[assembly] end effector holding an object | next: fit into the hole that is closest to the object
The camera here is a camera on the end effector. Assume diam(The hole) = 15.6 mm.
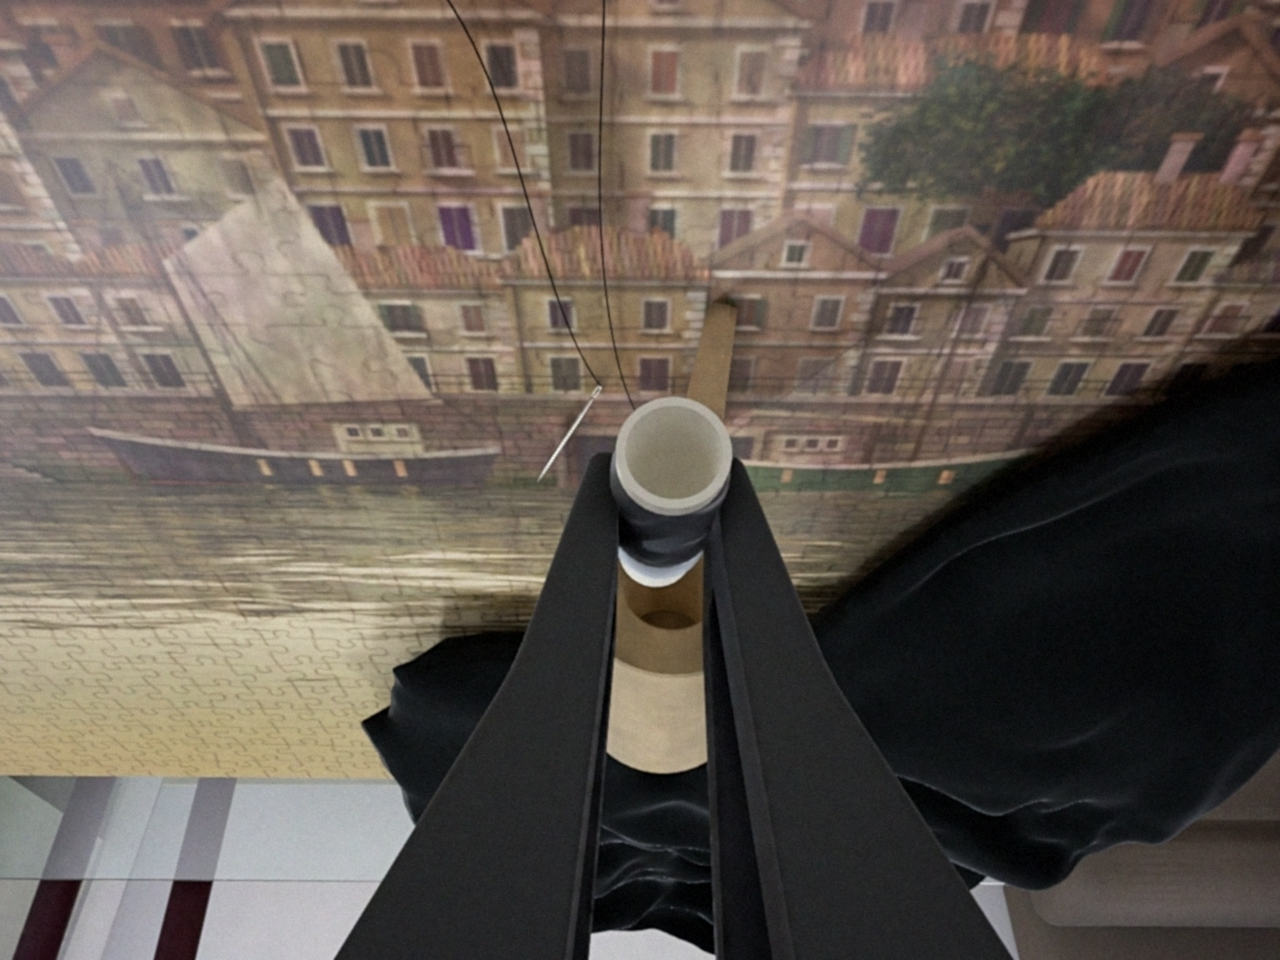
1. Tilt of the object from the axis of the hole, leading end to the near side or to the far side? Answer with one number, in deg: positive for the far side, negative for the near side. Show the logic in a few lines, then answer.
If it were straight, the object would be seen about 35° from end-on
It's seen about 11° from end-on
Its rear end leans 35 - 11 = 24° to the near side, so its leading end points to the far side
=> 24
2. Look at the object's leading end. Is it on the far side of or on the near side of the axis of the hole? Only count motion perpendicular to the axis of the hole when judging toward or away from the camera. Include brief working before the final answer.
Leading end at (656, 549), hole at (670, 587)
Gap along the axis ≈ 9.3 mm
Pushed straight in, it lands at (654, 581)
Its miss has a component of 4.5 px to the far side
Scale that way ≈ 5.19 px/mm
Offset = 4.5 / 5.19 = 0.9 mm
=> Far side
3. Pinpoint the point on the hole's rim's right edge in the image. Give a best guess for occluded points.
(718, 591)
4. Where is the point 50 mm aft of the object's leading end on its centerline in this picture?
(672, 458)
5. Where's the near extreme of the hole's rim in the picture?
(668, 629)
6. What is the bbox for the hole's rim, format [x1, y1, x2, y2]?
[622, 548, 718, 629]
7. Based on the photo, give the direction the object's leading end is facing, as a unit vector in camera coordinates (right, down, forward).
[-0.02, 0.26, 0.97]
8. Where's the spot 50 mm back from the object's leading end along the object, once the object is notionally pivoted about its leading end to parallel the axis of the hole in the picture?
(670, 296)
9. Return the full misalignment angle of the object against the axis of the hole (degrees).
24°
